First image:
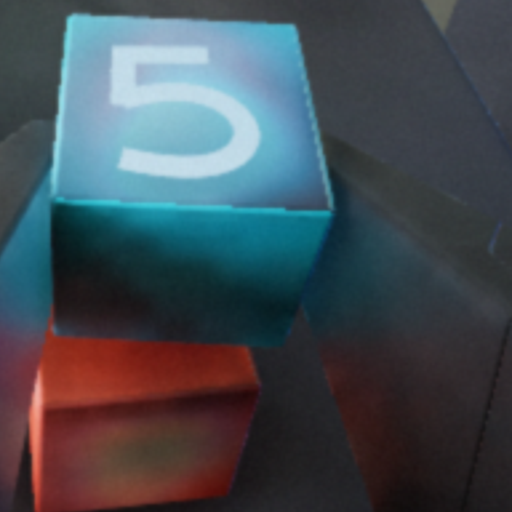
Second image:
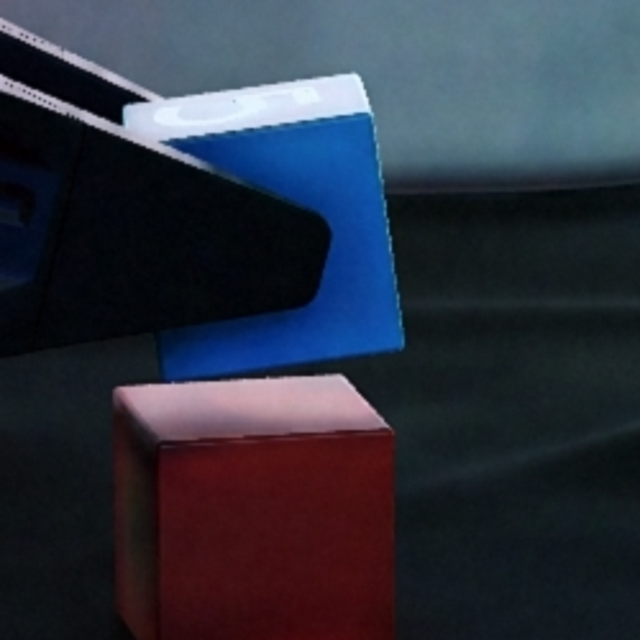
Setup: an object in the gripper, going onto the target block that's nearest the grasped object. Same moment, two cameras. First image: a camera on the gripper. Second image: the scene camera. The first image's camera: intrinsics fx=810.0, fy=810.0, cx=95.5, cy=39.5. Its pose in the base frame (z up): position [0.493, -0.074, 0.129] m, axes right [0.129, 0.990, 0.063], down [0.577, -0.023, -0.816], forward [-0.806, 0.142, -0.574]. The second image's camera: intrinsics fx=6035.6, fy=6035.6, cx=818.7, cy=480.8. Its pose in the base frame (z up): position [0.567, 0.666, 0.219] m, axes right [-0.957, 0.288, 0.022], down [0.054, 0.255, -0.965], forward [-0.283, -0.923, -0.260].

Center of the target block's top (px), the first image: x=134, y=301
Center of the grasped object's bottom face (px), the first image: x=165, y=244
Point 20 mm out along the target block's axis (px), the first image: x=148, y=204
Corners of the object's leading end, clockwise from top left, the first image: x=67, y=156, x=259, y=165, x=284, y=350, x=52, y=338
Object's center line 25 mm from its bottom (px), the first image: x=183, y=128
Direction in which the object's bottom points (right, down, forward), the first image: [-0.03, 0.73, 0.68]
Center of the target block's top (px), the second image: x=251, y=406
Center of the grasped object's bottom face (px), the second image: x=278, y=343
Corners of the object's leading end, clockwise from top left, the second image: x=156, y=335, x=390, y=301, x=405, y=351, x=161, y=386
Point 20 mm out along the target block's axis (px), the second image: x=251, y=250
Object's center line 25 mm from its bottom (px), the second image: x=250, y=146
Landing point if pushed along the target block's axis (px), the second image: x=278, y=413
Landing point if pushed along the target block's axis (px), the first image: x=158, y=284
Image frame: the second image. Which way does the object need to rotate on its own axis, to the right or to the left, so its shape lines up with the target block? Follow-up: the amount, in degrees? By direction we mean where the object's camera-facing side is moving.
Right, 9°
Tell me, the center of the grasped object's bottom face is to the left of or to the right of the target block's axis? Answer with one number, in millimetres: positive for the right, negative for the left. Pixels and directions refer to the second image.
3.3
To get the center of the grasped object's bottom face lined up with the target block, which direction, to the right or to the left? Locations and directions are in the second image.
Left
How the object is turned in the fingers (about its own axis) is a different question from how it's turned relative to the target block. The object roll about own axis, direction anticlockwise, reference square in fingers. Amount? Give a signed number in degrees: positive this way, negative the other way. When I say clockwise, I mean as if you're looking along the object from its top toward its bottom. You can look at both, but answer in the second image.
-2
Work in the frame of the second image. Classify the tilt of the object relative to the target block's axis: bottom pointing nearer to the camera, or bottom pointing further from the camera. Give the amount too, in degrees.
Nearer, 1°
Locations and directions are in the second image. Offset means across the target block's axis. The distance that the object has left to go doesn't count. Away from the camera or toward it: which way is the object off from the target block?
toward
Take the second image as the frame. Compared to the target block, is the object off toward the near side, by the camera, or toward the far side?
Toward the near side, 3.4 mm.
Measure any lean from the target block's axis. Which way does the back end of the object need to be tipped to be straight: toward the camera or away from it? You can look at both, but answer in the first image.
The back end needs to be tipped away from the camera.
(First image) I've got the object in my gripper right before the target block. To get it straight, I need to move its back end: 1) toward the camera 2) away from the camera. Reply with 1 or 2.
2
